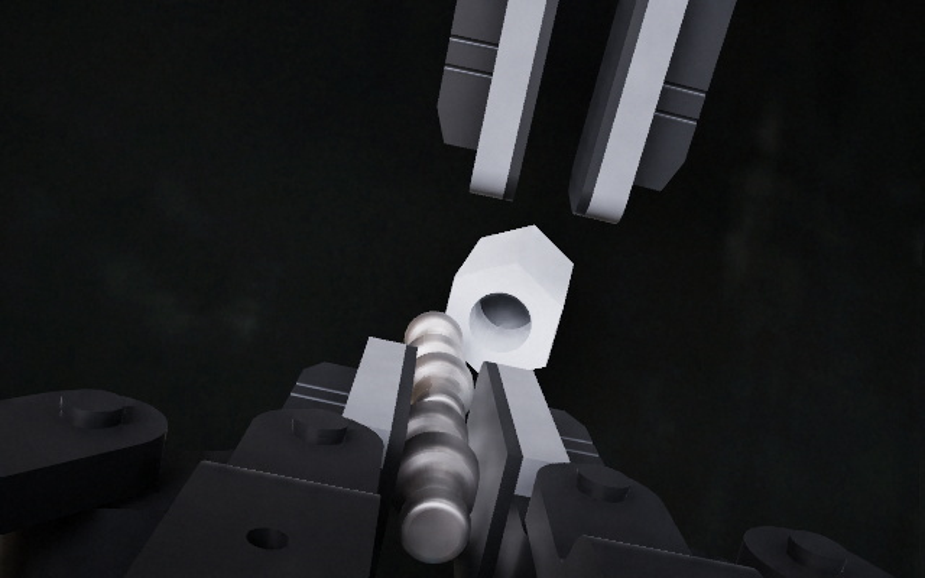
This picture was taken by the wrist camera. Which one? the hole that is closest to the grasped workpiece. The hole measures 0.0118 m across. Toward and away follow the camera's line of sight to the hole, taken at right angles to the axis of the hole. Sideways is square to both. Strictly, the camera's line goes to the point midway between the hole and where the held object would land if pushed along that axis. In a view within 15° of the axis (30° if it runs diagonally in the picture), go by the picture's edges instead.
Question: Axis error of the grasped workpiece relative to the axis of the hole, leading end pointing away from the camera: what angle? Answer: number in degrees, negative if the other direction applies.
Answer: 9.3

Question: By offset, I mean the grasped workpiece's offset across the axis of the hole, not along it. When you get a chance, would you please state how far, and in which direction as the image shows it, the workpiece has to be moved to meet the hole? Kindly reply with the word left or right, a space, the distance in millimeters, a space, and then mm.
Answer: right 9.5 mm

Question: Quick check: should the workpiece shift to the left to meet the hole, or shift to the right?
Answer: It should shift to the right.

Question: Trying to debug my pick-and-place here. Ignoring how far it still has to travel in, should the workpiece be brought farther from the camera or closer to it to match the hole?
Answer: Closer

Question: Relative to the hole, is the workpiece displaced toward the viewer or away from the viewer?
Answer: Away from the viewer

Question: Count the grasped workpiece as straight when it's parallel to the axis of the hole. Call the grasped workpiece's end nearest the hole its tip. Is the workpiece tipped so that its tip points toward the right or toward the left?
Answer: Its tip points toward the left.
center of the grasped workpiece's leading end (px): (433, 339)
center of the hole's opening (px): (500, 322)
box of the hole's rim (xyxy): [468, 292, 531, 352]
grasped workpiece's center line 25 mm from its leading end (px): (433, 379)
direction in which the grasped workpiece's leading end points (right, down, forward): [-0.03, -0.20, 0.98]
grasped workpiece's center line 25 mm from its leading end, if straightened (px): (402, 390)
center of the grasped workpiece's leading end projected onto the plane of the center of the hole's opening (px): (436, 334)
